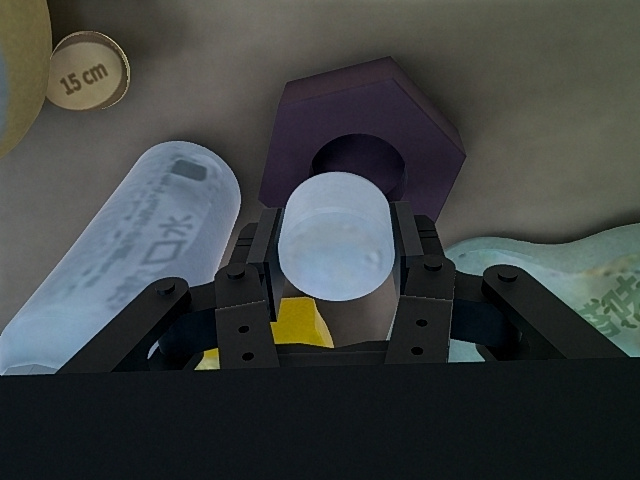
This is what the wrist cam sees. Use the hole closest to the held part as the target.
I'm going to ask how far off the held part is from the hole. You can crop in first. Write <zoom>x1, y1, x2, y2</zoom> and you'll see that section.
<zoom>200, 80, 410, 290</zoom>
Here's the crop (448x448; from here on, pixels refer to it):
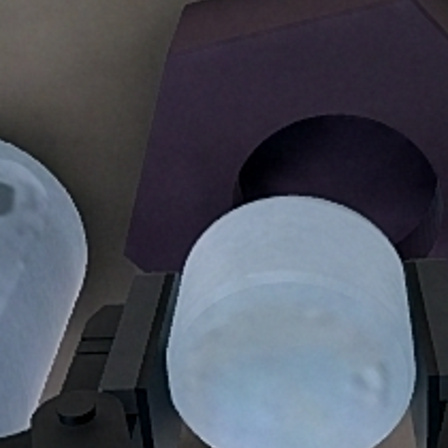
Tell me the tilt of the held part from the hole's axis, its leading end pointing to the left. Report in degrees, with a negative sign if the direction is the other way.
1.1
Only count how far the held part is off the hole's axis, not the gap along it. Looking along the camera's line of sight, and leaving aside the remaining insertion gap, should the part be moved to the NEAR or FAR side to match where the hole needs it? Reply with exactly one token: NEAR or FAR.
NEAR
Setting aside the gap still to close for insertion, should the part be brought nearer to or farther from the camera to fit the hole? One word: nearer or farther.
nearer
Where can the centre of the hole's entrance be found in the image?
[336, 212]
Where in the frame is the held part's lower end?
[294, 292]
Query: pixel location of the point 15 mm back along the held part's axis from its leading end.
[291, 344]
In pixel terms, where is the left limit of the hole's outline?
[230, 206]
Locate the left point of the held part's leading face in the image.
[181, 286]
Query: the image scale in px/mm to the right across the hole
5.5
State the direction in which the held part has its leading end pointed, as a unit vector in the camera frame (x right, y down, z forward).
[0.06, -0.58, 0.81]
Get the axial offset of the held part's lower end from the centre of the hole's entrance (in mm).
25
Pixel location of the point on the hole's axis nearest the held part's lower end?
[333, 285]
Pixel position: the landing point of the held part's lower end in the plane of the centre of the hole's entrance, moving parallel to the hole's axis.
[300, 218]
